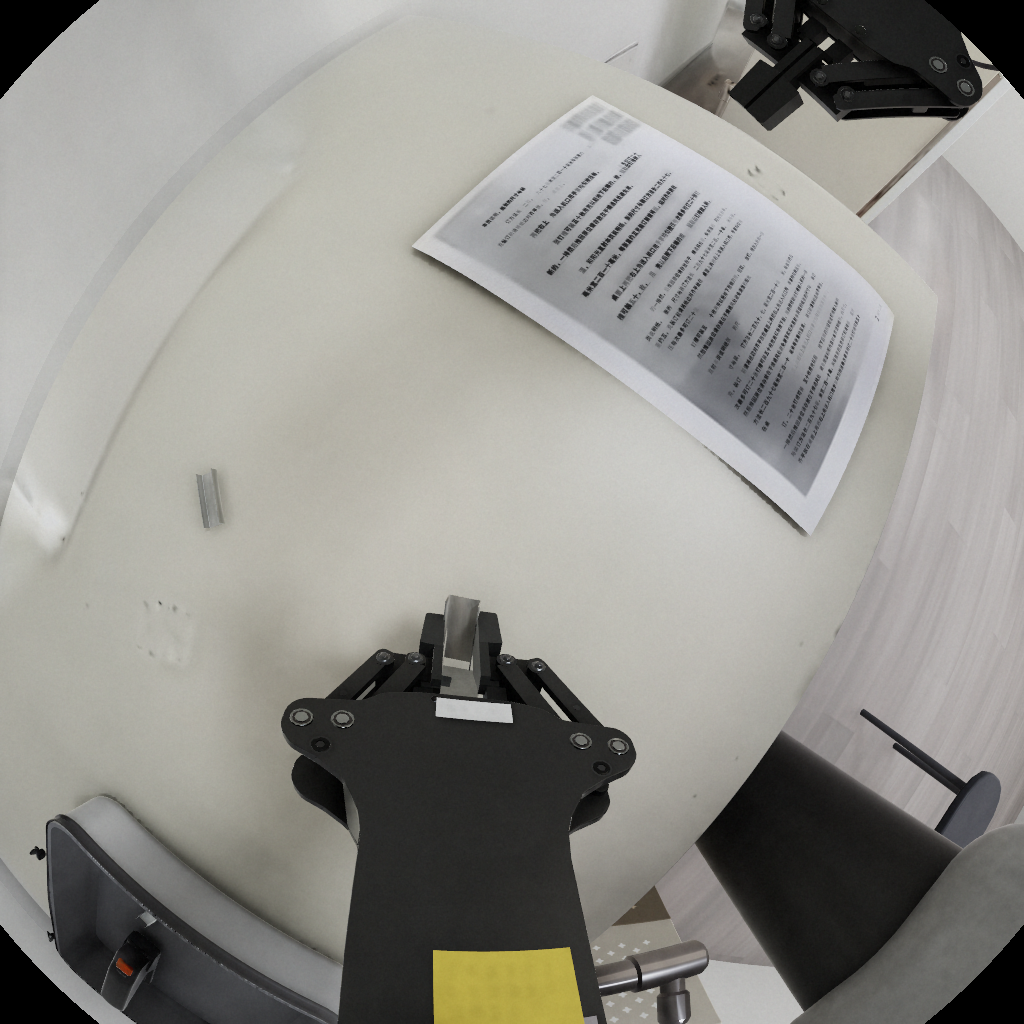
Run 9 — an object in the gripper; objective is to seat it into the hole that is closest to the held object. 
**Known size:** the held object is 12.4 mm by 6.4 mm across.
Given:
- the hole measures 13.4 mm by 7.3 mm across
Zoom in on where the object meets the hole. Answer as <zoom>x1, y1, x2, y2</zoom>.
<zoom>370, 570, 510, 710</zoom>
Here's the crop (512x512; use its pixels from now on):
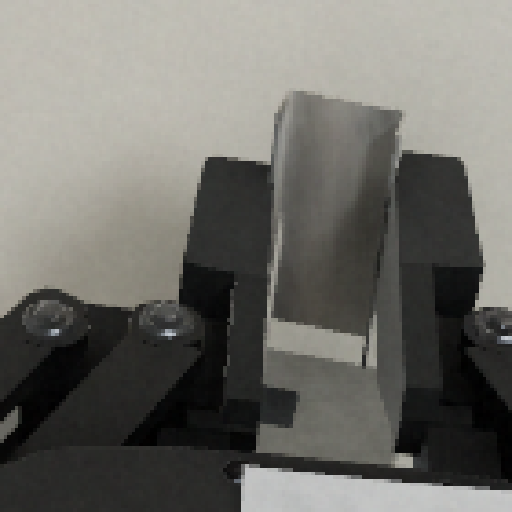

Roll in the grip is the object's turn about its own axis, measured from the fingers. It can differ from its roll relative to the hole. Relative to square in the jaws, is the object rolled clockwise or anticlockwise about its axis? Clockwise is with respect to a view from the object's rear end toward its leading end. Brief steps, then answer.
Across its leading end, its midline runs from (255, 329) to (369, 352)
Square in the fingers, that would run from (254, 334) to (370, 346)
So it's rolled about 10° clockwise
Answer: clockwise

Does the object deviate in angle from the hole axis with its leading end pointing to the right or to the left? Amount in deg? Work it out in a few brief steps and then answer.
Leading end at (312, 341)
20 mm back along its center line: (333, 179)
If it were straight, that would be at (334, 178)
The difference has a component of 0.2 px to the left
At about 9.86 px/mm, that's 0.2 / 9.86 = 0.0 mm
Its rear end leans asin(0.0 / 20) = 0° that way
Answer: 0°

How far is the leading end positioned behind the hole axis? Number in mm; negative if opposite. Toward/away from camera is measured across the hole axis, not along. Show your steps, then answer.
Leading end at (312, 341), hole at (235, 398)
Gap along the axis ≈ 9.7 mm
Pushed straight in, it lands at (302, 413)
Its miss has a component of 6.0 px toward the viewer
Scale that way ≈ 5.16 px/mm
Offset = 6.0 / 5.16 = 1.2 mm
Answer: -1.2

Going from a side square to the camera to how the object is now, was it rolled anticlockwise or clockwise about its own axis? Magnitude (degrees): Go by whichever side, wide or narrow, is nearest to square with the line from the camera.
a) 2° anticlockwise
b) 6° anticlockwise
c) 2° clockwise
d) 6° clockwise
d

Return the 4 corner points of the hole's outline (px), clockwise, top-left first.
(183, 369), (300, 392), (290, 428), (169, 404)

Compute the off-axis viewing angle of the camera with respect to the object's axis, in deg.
56

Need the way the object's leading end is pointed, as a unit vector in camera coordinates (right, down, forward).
[-0.16, 0.96, 0.23]
